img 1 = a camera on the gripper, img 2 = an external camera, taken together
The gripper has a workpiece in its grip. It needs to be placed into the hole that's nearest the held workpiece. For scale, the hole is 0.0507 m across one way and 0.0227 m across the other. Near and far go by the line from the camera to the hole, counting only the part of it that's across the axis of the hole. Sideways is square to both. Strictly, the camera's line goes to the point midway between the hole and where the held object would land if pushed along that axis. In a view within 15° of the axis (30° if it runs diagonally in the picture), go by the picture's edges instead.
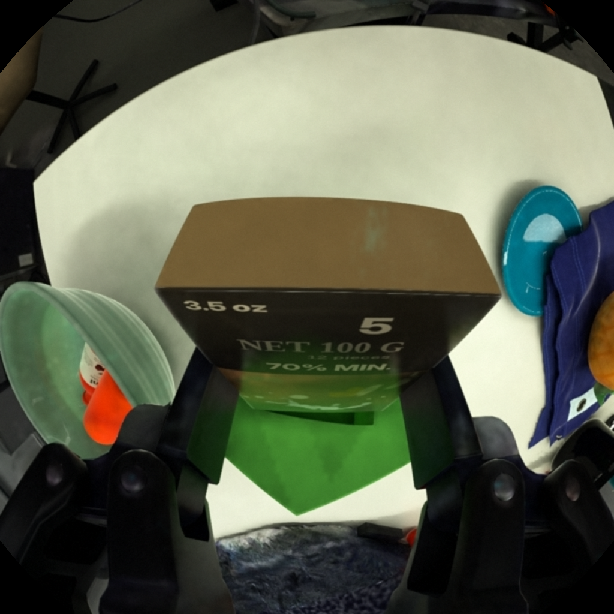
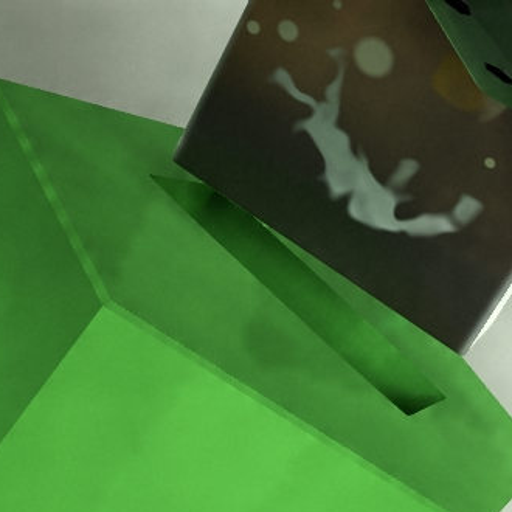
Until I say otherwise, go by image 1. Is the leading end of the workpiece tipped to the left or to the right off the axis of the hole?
Right
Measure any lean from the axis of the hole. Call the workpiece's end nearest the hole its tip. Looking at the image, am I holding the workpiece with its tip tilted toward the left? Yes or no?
No
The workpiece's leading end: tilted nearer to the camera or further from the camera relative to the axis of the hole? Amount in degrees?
7.5 deg further
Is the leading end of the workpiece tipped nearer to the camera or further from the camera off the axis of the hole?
Further
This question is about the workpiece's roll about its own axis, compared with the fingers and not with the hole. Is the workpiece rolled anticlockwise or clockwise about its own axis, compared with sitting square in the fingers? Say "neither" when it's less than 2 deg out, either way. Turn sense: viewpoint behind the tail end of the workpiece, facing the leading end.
neither
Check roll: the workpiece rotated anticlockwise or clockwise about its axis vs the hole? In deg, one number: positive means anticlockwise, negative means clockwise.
+6.9
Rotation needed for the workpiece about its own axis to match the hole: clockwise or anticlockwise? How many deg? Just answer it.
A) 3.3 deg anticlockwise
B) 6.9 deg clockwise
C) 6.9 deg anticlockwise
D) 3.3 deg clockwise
B
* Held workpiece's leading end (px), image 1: (318, 386)
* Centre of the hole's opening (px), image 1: (315, 393)
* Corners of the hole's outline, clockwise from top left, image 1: (260, 357), (374, 378), (373, 427), (248, 407)
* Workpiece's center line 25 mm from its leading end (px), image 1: (321, 363)
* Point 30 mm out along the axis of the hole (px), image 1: (330, 361)
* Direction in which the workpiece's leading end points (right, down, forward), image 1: [0.01, 0.55, 0.84]
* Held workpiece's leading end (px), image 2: (338, 249)
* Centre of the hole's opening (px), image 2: (305, 291)
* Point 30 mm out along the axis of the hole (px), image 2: (432, 132)
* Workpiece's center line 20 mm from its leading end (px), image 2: (407, 131)
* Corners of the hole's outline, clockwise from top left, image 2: (143, 173), (221, 186), (449, 397), (405, 417)
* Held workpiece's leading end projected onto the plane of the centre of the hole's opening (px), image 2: (304, 291)
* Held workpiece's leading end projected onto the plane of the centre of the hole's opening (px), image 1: (315, 393)
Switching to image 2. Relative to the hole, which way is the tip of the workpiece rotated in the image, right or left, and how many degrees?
Right, 8.0 degrees
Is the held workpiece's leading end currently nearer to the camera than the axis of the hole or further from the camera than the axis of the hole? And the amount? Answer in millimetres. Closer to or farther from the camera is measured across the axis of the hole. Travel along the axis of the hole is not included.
0.1 mm nearer
